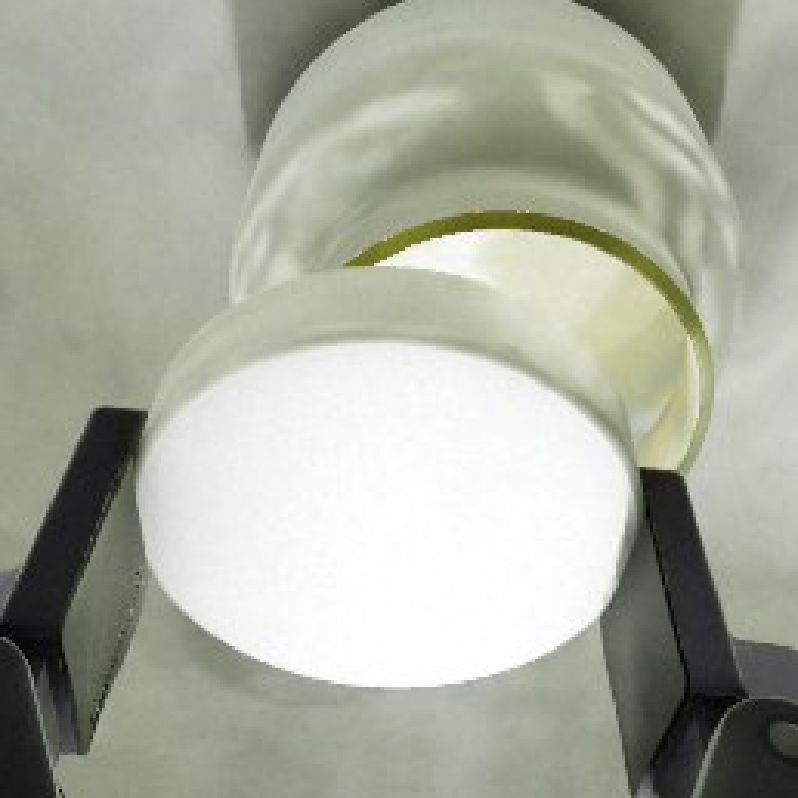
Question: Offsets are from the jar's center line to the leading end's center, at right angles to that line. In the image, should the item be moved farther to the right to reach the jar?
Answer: Yes
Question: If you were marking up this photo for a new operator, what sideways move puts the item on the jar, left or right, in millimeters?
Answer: Right, 13.8 mm
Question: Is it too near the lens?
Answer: No
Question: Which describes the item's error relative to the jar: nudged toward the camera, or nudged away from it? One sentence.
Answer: It's nudged away from the camera.
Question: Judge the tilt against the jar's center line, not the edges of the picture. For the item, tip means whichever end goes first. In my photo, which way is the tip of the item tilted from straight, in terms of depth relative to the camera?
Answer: Toward the camera
